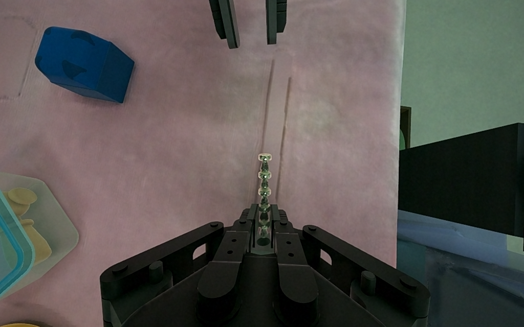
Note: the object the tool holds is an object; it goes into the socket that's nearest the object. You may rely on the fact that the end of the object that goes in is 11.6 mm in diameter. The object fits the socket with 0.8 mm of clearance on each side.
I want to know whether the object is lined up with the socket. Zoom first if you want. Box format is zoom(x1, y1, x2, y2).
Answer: zoom(200, 180, 300, 280)
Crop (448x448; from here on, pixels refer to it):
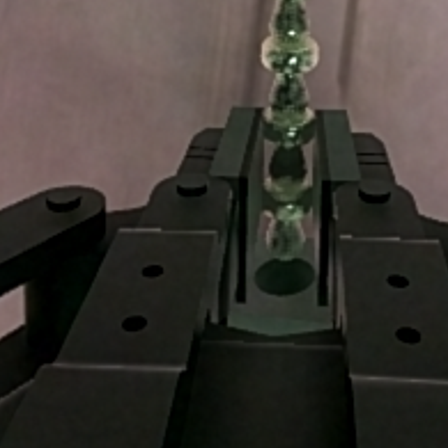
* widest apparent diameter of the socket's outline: 62 px
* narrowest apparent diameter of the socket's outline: 39 px
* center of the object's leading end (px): x=285, y=251

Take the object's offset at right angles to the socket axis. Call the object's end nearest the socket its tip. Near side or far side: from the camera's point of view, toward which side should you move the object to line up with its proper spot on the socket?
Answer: Near side

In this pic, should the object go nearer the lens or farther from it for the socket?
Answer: Nearer
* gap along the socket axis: 2 mm
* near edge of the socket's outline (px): x=286, y=296
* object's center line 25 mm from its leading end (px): x=286, y=147
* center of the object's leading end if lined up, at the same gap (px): x=283, y=266
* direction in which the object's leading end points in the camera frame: [-0.01, 0.98, 0.21]

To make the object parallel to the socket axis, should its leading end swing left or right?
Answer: right

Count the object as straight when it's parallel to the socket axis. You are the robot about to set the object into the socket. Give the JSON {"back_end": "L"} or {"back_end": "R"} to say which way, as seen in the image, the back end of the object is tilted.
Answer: {"back_end": "R"}
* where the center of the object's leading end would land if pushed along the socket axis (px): x=285, y=260

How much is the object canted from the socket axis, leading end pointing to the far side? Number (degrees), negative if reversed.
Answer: 4

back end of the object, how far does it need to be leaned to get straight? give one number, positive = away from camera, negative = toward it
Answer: +4°
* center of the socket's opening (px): x=284, y=275
